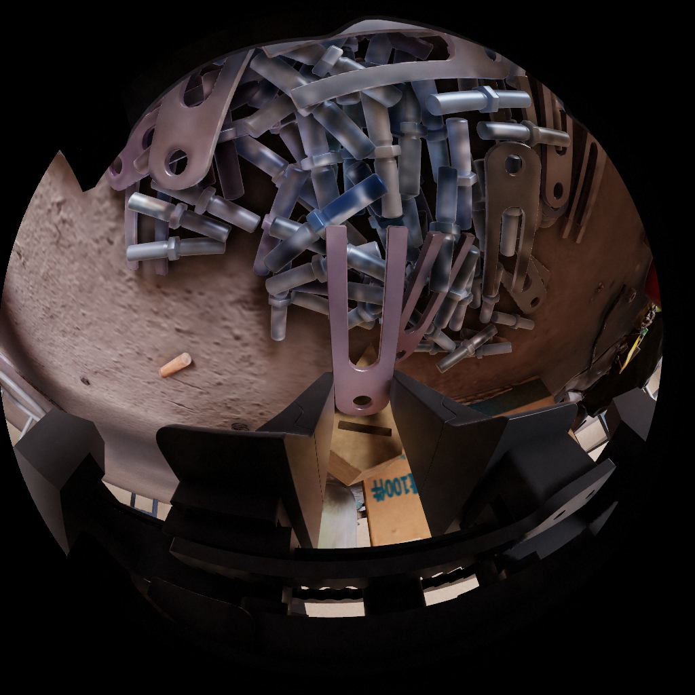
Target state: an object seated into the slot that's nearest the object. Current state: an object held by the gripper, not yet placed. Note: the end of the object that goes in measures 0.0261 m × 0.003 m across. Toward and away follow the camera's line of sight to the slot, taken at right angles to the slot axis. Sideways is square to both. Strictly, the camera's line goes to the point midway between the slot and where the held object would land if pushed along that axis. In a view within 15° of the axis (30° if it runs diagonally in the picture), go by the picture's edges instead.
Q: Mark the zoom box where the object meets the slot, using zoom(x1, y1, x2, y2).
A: zoom(290, 170, 600, 480)
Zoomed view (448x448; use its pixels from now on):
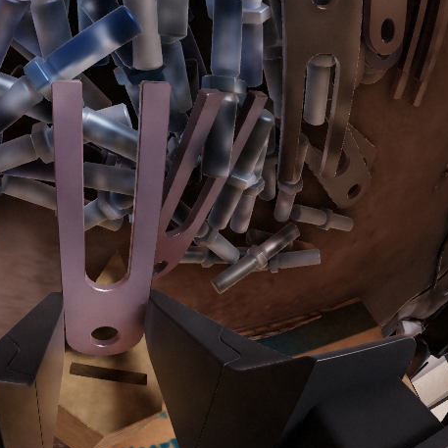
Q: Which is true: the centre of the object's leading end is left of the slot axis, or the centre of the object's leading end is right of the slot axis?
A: left
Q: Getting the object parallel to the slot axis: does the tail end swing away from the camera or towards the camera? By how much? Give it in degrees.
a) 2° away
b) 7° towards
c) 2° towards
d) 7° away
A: b
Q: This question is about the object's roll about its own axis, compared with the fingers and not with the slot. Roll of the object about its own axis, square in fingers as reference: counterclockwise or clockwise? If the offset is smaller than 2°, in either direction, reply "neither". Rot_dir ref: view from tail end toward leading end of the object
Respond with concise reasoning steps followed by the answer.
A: Across its leading end, its midline runs from (84, 353) to (122, 352)
Square in the fingers, that would run from (84, 353) to (122, 351)
So it's rolled about 1° clockwise
Final answer: neither
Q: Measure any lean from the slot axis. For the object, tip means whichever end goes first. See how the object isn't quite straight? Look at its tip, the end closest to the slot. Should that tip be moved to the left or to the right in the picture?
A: Left
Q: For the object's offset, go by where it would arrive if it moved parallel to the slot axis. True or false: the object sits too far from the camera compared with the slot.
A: True
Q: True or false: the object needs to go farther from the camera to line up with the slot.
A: False
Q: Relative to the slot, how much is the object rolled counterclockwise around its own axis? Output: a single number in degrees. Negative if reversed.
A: 7
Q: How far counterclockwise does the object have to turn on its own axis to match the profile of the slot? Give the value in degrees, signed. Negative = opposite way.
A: -7
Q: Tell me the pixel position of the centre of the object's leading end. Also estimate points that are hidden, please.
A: (103, 352)
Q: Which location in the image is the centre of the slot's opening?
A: (109, 374)
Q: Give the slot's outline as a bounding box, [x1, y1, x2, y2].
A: [69, 361, 147, 385]
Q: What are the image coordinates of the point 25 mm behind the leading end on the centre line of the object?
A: (105, 299)
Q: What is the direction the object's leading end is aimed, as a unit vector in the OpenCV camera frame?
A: [0.01, 0.83, 0.56]
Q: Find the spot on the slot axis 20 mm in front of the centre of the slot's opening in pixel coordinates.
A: (124, 347)
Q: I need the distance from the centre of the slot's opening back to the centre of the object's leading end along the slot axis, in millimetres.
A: 3.6
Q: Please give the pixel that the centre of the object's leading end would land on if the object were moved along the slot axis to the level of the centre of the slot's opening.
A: (101, 357)
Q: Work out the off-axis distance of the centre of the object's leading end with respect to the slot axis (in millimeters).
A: 7.0
